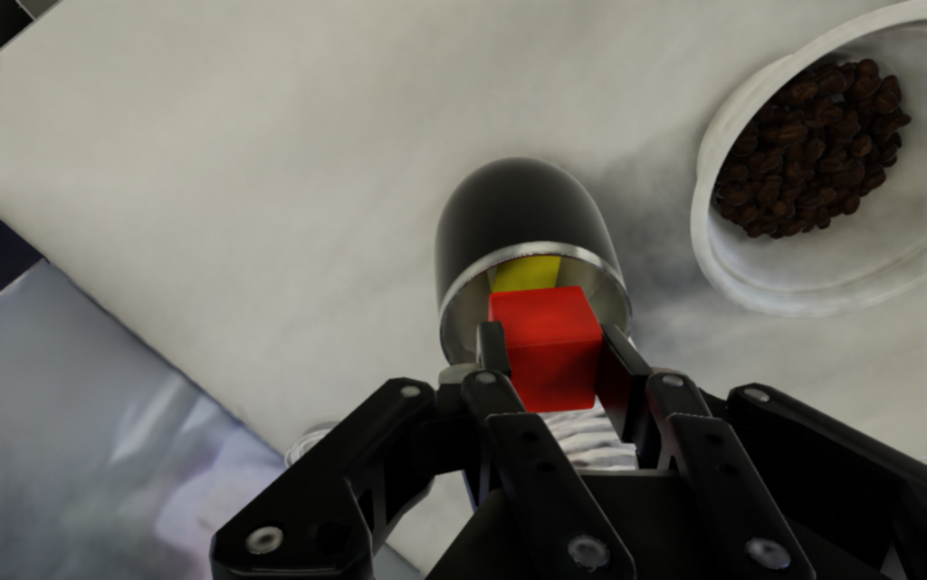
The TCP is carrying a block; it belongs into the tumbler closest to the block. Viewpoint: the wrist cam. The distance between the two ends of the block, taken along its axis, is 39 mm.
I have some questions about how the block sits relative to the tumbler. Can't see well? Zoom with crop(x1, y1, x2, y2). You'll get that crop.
crop(320, 100, 690, 470)
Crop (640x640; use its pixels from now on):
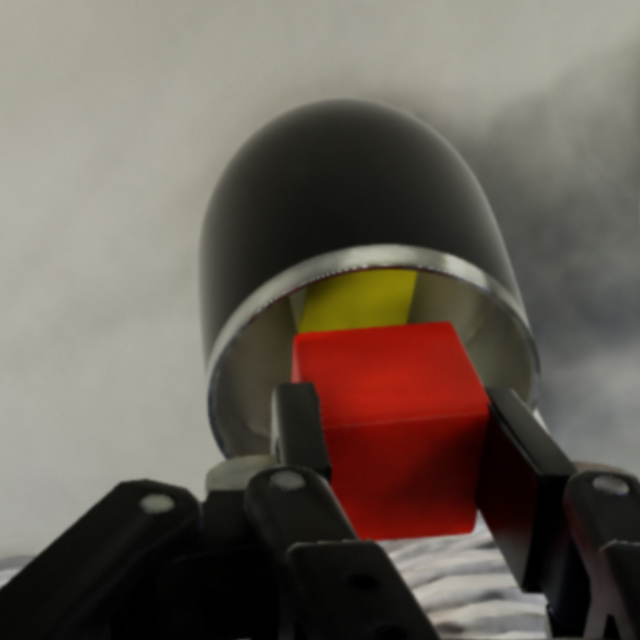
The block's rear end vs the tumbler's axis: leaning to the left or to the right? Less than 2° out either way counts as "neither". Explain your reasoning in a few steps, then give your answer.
Leading end at (367, 378)
30 mm back along its center line: (386, 467)
If it were straight, that would be at (386, 473)
The difference has a component of 1.9 px to the right
At about 5.1 px/mm, that's 1.9 / 5.1 = 0.4 mm
Its rear end leans asin(0.4 / 30) = 1° that way, so its leading end points to the left
Final answer: neither
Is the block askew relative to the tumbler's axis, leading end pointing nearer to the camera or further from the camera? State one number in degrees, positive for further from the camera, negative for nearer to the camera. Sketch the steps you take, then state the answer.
If it were straight, the block would be seen about 39° from end-on
It's seen about 36° from end-on
Its rear end leans 39 - 36 = 3° nearer to the camera, so its leading end points further from the camera
Final answer: 3
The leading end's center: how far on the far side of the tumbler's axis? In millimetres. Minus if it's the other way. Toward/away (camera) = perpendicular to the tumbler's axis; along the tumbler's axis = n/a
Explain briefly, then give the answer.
Leading end at (367, 378), tumbler at (373, 403)
Gap along the axis ≈ 4.7 mm
Pushed straight in, it lands at (364, 366)
Its miss has a component of 38.2 px nearer to the camera
Scale that way ≈ 3.29 px/mm
Offset = 38.2 / 3.29 = 11.6 mm
Final answer: -11.6
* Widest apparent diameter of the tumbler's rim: 322 px
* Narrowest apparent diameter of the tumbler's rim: 242 px
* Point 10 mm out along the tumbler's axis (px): (378, 431)
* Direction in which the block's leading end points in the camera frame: [-0.01, -0.53, 0.85]
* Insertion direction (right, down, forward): [-0.02, -0.58, 0.82]
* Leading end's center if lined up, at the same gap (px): (375, 416)
